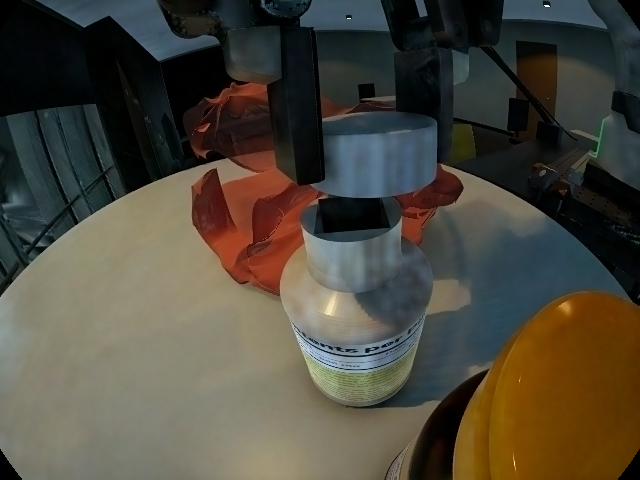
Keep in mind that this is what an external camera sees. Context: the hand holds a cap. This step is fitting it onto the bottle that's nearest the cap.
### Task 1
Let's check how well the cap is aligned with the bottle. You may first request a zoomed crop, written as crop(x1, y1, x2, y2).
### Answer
crop(230, 80, 470, 320)
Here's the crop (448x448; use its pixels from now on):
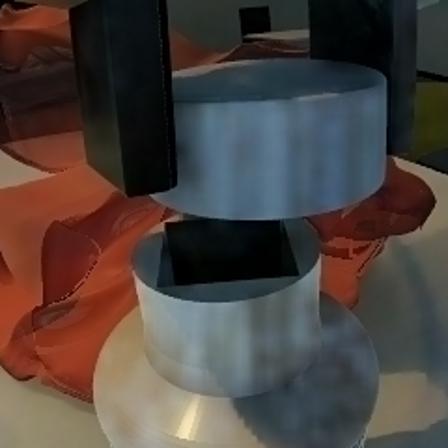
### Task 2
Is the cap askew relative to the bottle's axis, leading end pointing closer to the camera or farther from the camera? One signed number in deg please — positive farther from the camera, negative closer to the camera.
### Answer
-1.4
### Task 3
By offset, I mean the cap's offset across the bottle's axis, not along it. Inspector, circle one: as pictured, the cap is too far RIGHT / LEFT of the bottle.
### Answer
Right
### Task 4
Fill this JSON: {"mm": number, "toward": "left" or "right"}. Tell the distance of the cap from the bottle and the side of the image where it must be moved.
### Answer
{"mm": 7, "toward": "left"}
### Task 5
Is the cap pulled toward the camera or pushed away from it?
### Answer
pushed
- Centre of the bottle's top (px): [225, 245]
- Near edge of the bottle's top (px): [224, 303]
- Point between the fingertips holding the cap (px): [257, 162]
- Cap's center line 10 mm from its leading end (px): [260, 109]
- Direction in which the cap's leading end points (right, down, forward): [0.14, 0.82, 0.56]
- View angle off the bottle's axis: 60.1°
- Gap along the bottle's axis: 10 mm
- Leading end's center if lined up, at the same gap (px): [219, 187]
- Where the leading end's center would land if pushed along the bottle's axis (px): [267, 223]
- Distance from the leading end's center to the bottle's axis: 10 mm
